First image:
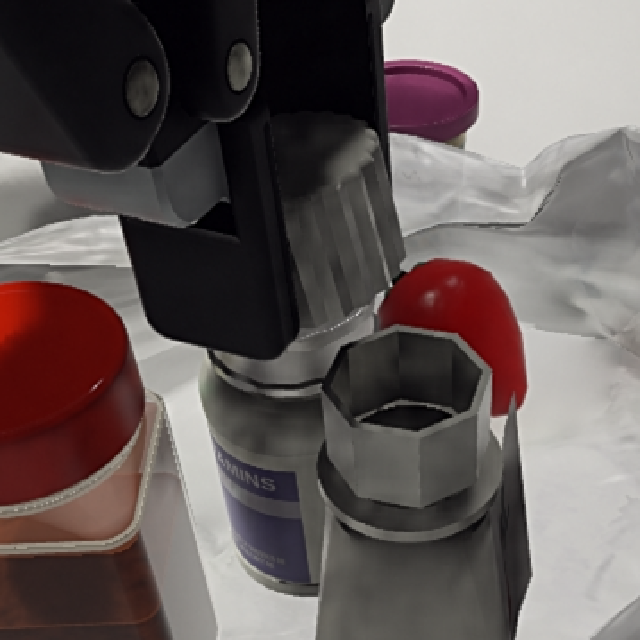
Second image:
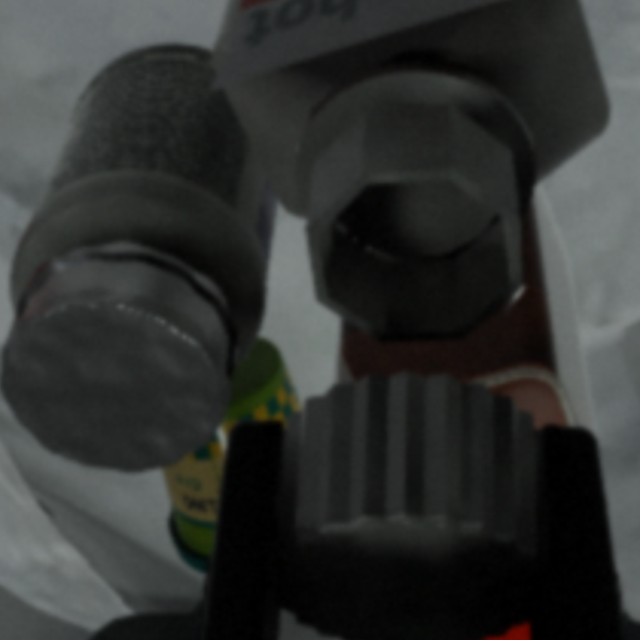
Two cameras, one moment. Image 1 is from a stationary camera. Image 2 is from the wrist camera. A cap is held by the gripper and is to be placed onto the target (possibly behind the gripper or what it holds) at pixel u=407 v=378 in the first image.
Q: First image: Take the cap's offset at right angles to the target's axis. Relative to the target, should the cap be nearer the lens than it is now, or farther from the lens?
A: Nearer
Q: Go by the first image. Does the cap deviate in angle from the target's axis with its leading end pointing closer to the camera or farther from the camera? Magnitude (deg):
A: 5° closer
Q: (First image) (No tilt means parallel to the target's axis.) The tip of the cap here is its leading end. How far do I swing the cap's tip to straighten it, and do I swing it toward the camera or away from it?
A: 5°, away from the camera
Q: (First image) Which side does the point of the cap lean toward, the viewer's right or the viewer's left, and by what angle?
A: The viewer's right, 10°
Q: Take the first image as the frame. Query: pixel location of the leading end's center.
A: [300, 272]
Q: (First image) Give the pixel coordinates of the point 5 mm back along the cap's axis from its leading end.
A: [292, 244]
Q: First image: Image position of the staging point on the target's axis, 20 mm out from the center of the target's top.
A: [404, 276]
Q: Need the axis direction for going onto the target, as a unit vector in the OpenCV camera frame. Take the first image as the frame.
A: [0.00, 0.72, 0.70]
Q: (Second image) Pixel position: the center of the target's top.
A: [415, 259]
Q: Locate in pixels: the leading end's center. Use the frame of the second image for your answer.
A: [412, 455]
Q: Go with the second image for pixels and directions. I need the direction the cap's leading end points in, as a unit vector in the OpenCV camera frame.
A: [0.03, -0.86, 0.51]
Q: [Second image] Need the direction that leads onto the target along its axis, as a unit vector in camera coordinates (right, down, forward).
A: [0.02, -0.74, 0.67]
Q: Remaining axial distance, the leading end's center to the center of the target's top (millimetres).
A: 16.6 mm
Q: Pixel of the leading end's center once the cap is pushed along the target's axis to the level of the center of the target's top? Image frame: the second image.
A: [412, 365]
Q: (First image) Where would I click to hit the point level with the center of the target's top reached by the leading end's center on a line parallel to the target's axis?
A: [310, 355]
